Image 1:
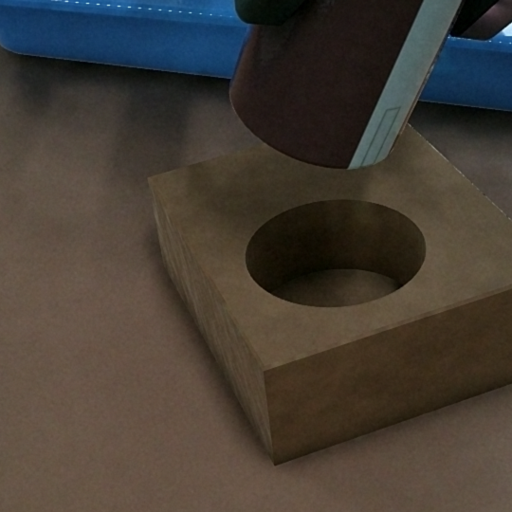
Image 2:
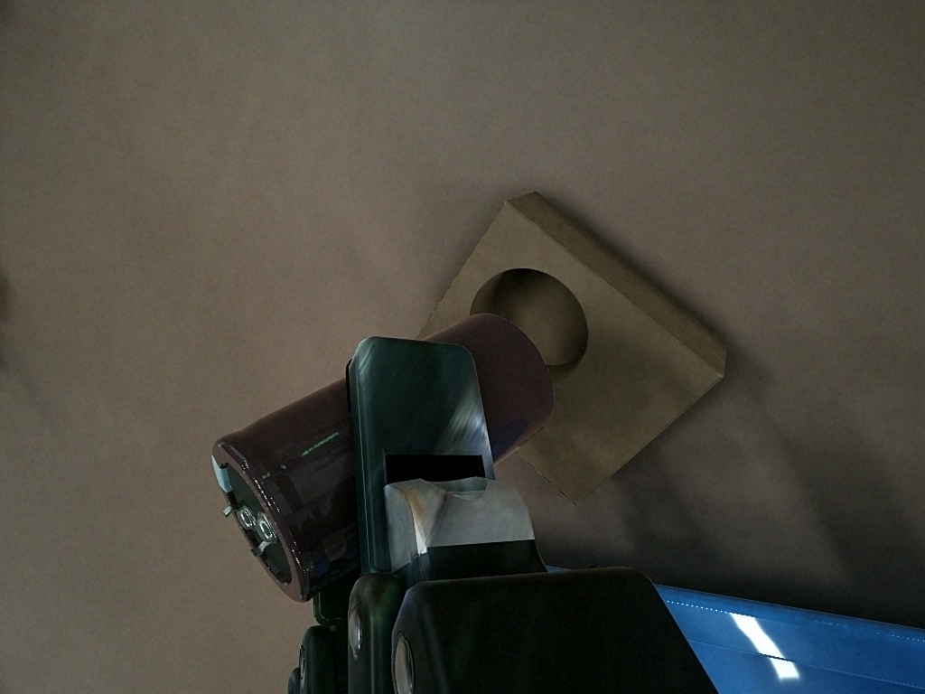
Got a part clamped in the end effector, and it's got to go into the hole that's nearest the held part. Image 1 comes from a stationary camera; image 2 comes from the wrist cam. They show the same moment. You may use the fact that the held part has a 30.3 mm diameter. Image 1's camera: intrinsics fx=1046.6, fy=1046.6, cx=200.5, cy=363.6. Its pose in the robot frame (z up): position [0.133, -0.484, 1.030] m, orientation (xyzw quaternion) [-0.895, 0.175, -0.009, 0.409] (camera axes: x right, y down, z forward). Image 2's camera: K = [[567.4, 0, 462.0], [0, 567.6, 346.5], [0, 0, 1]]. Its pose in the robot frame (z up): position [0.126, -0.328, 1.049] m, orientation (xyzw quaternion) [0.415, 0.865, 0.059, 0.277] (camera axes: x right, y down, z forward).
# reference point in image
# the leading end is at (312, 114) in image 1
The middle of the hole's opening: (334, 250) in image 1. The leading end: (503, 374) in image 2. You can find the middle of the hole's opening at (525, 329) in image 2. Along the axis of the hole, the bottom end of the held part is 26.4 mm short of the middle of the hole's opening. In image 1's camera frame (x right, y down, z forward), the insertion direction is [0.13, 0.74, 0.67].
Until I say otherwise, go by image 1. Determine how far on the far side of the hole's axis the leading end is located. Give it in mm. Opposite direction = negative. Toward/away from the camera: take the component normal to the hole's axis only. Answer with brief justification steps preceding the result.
Image 1: leading end at (312, 114), hole at (334, 250)
Image 2: leading end at (503, 374), hole at (525, 329)
Let g be the gap along the axis, d the offset away from image 1's camera, and s the offset to the right in image 1
s ≈ -2.5 mm
In image 1 it looks 23.3 mm out along the axis: 0.81 g + 0.59 d = 23.3
In image 2 it looks 4.0 mm across the axis (down is positive): 0.97 d - 0.25 s = 4.0
Solving: g = 26.2 mm, d = 3.5 mm
Answer: 3.5
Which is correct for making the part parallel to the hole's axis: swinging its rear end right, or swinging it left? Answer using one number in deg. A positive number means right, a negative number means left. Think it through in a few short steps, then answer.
Leading end at (312, 114)
20 mm back along its center line: (353, 11)
If it were straight, that would be at (305, 2)
The difference has a component of 47.7 px right
At about 6.38 px/mm, that's 47.7 / 6.38 = 7.5 mm
Its rear end leans asin(7.5 / 20) = 22° that way, so its leading end points left
Answer: -22
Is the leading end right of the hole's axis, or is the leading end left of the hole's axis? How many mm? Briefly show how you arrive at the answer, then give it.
Leading end at (312, 114), hole at (334, 250)
Gap along the axis ≈ 26.4 mm
Pushed straight in, it lands at (320, 239)
Its miss has a component of 13.7 px left
Scale that way ≈ 5.39 px/mm
Offset = 13.7 / 5.39 = 2.5 mm
Answer: 2.5 mm left
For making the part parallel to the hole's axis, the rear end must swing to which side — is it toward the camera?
No
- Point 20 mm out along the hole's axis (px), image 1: (329, 156)
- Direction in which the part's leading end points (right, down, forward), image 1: [-0.25, 0.64, 0.73]
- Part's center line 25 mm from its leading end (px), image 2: (418, 425)
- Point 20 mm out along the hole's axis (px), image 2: (497, 355)
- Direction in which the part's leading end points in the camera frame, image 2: [0.72, -0.38, 0.58]
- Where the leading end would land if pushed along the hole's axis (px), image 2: (540, 337)
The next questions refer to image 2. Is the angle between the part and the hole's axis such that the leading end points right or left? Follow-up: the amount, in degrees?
21° right
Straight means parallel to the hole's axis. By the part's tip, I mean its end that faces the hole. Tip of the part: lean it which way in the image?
Left
